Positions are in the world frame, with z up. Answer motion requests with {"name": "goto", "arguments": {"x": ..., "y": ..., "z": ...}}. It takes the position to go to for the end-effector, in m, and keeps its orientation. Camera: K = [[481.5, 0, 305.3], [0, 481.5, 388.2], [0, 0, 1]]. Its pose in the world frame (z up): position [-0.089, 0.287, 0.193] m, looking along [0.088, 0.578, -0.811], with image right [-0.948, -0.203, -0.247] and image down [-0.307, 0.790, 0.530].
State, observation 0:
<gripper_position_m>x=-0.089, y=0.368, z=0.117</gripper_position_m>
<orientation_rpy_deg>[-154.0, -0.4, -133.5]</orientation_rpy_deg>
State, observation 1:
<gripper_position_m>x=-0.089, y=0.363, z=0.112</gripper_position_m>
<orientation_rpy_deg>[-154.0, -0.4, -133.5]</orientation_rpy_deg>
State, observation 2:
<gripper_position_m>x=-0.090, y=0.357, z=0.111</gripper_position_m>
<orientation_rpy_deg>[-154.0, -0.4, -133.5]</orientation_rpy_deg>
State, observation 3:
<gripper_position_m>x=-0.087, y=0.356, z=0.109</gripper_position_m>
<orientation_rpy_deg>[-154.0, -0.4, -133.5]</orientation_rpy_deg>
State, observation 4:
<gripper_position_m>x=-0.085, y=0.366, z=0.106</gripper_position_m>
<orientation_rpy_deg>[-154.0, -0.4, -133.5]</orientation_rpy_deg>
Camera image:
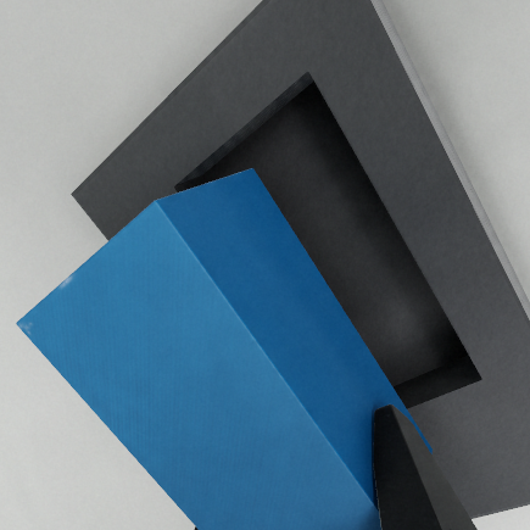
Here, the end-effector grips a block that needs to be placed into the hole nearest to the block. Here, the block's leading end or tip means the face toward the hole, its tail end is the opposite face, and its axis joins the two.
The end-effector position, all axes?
x=-0.085, y=0.366, z=0.106
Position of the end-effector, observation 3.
x=-0.087, y=0.356, z=0.109
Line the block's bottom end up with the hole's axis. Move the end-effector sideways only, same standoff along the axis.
{"name": "goto", "arguments": {"x": -0.091, "y": 0.349, "z": 0.106}}
